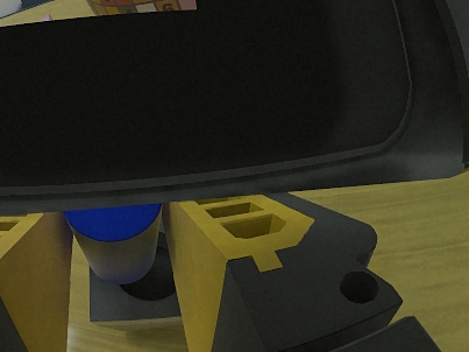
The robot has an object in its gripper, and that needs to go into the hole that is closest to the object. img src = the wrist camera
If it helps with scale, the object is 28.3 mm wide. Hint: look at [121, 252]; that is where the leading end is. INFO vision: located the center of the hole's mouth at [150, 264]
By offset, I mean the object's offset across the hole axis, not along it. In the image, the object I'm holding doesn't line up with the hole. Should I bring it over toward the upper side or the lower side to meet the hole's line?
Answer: lower
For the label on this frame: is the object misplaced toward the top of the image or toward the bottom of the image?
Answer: Top
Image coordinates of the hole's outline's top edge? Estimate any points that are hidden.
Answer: [149, 230]
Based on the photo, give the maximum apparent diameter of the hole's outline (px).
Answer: 75 px
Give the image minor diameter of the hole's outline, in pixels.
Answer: 70 px
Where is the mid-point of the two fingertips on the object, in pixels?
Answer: [114, 202]
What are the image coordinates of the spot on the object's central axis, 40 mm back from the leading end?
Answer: [115, 216]
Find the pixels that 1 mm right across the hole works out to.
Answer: 2.4
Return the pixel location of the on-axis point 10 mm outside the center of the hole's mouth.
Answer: [151, 258]
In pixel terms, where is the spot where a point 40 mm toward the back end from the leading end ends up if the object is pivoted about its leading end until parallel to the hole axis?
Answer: [114, 217]
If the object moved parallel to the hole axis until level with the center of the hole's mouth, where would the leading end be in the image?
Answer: [121, 253]
